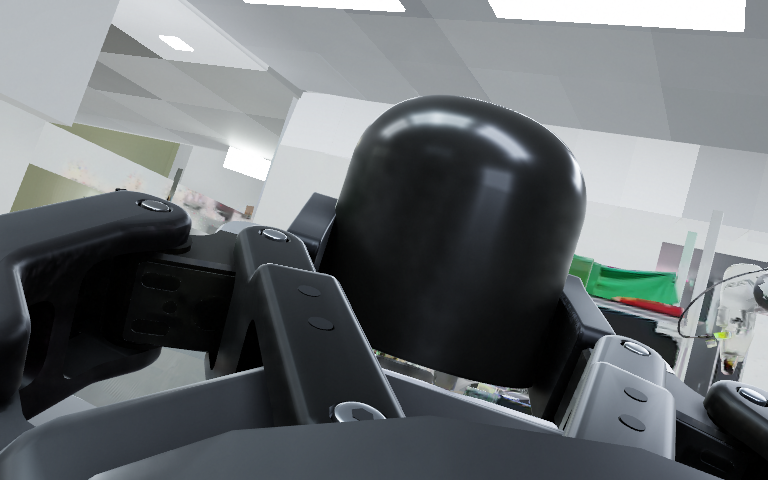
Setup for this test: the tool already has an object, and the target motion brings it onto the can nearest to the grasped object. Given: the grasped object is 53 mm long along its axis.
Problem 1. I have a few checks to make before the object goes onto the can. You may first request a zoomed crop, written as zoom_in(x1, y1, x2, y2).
zoom_in(250, 50, 630, 430)
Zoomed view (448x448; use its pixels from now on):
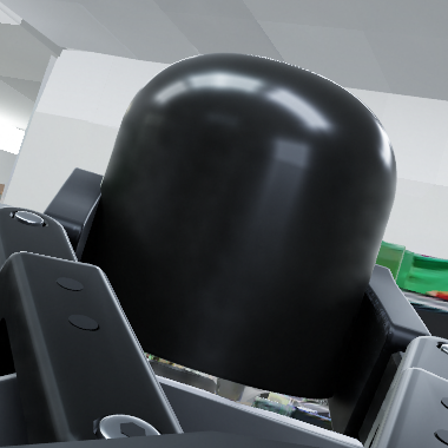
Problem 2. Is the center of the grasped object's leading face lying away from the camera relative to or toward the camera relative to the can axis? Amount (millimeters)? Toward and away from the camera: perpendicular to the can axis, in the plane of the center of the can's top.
Can't tell exactly from this view: somewhere between 25.0 mm toward and 1.0 mm away. I'd look again from closer, or from another side.
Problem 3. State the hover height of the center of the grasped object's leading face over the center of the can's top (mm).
5.0 mm
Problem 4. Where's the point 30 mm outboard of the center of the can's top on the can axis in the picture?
(220, 217)
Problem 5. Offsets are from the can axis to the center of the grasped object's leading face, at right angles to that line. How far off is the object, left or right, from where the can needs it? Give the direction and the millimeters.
2.7 mm right
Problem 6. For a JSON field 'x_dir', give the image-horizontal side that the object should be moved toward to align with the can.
left
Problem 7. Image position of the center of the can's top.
(175, 367)
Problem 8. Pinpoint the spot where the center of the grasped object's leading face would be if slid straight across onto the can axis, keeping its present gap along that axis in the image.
(182, 342)
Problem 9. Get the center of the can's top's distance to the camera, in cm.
15.8 cm
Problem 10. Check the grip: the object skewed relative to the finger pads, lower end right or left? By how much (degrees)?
0°
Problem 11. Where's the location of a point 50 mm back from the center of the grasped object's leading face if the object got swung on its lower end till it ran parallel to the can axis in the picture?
(271, 97)
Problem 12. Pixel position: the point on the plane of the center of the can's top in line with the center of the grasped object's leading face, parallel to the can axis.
(188, 372)
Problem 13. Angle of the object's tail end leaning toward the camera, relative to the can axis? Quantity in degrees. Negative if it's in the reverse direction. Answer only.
8
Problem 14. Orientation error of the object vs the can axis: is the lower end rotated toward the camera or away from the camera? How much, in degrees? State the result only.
Away, 8°
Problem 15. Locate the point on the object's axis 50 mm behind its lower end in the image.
(278, 90)
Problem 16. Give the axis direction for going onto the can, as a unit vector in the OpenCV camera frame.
[-0.30, 0.95, -0.12]
